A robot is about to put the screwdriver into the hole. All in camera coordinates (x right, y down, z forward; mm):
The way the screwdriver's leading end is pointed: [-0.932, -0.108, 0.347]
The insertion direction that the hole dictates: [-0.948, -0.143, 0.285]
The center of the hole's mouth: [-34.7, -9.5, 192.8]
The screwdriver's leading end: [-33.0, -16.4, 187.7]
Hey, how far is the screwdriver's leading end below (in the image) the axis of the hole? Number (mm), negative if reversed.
-7.3

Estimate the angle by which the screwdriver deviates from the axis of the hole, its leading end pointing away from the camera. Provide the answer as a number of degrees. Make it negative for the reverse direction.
4

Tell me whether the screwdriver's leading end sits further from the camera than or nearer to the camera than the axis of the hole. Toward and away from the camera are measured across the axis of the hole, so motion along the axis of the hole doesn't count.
nearer

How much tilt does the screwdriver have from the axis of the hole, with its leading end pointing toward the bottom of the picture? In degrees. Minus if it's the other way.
2
